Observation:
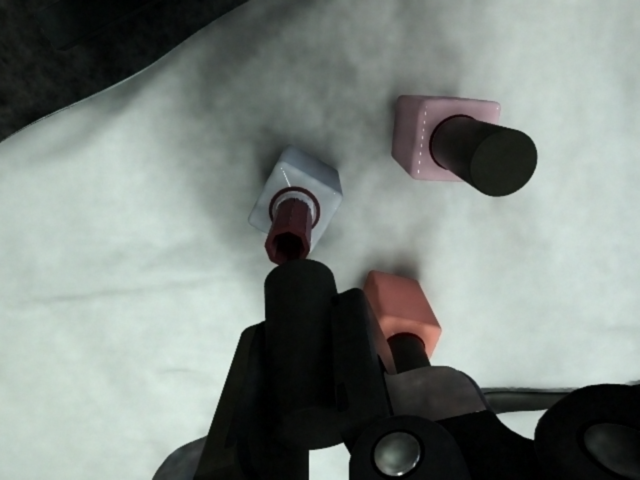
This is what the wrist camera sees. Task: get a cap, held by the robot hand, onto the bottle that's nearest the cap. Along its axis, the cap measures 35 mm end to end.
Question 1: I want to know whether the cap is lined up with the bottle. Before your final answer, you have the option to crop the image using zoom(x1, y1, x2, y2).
zoom(190, 160, 480, 450)
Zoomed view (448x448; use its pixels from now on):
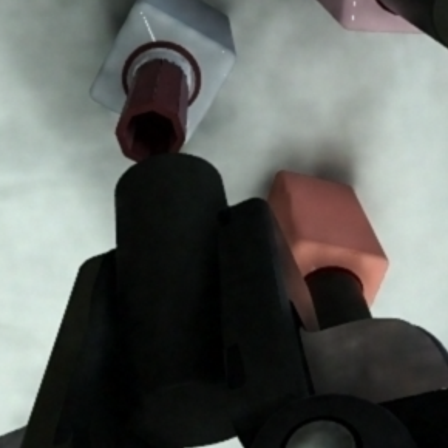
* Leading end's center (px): (169, 191)
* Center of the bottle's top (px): (150, 135)
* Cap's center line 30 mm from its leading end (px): (193, 378)
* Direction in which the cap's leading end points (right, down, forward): [-0.13, -0.64, 0.75]
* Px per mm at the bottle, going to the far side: 5.1
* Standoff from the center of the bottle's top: 16.8 mm
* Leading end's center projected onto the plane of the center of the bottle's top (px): (173, 146)
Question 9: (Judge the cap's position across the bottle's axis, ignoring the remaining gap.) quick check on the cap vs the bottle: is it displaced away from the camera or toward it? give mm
away from the camera, 1.4 mm
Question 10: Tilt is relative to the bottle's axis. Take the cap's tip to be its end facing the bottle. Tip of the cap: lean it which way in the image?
Right
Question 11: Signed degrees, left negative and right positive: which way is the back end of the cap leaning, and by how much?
+10°
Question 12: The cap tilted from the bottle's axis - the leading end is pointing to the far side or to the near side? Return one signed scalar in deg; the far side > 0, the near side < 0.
-17
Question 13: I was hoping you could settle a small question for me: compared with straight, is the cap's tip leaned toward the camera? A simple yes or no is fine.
Yes
